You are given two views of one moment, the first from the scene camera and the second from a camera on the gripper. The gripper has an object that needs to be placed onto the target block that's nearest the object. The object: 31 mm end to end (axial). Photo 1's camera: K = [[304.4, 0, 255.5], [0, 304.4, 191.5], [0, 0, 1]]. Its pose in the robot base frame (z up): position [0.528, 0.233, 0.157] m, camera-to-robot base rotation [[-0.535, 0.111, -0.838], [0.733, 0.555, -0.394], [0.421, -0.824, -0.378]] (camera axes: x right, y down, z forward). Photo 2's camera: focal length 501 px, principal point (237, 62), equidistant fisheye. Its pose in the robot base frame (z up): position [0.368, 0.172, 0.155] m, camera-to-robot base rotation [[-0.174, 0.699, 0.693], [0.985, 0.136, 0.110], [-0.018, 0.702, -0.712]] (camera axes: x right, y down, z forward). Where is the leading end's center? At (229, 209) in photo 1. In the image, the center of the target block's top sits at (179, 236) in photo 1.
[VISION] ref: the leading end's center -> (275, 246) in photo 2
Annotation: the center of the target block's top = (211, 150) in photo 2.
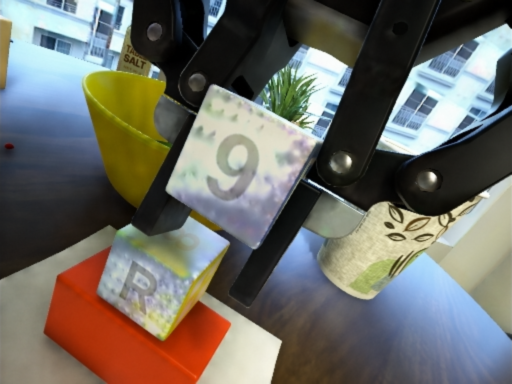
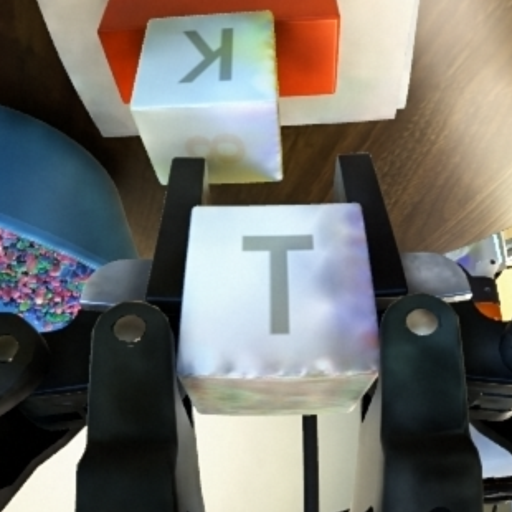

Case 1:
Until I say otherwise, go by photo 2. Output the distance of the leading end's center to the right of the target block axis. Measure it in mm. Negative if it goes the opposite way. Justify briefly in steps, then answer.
Leading end at (275, 246), target block at (211, 150)
Gap along the axis ≈ 21.1 mm
Pushed straight on, it lands at (272, 158)
Its miss has a component of 61.1 px right
Scale that way ≈ 4.65 px/mm
Offset = 61.1 / 4.65 = 13.1 mm
=> 13.1
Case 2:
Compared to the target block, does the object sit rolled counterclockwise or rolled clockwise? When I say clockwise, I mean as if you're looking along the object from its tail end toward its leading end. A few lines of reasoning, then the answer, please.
Across its leading end, its midline runs from (199, 246) to (350, 244)
Matched to the target block, that would run from (199, 248) to (351, 241)
So it's rolled about 3° clockwise
=> Clockwise
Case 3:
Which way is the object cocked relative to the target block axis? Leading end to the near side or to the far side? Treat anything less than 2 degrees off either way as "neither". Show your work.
If it were straight, the object would be seen about 66° from end-on
It's seen about 59° from end-on
Its tail end leans 66 - 59 = 7° to the near side, so its leading end points to the far side
=> Far side
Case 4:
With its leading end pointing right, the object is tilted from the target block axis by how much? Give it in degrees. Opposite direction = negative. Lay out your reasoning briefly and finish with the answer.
Leading end at (275, 246)
30 mm back along its center line: (276, 395)
If it were straight, that would be at (277, 399)
The difference has a component of 2.2 px left
At about 6.04 px/mm, that's 2.2 / 6.04 = 0.4 mm
Its tail end leans asin(0.4 / 30) = 1° that way, so its leading end points right
=> 1
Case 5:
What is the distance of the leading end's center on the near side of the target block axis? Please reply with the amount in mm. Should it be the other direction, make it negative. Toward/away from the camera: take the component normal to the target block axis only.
-2.7
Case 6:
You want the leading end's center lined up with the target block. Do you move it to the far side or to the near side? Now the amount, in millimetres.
2.7 mm to the near side
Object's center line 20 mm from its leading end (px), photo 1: (260, 151)
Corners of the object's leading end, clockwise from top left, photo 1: (162, 191), (212, 180), (282, 224), (254, 252)
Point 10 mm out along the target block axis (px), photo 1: (189, 213)
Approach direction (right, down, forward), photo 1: [-0.42, 0.82, 0.38]
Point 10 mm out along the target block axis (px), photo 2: (209, 190)
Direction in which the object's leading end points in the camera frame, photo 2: [0.03, -0.62, 0.79]
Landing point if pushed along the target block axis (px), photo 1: (204, 261)
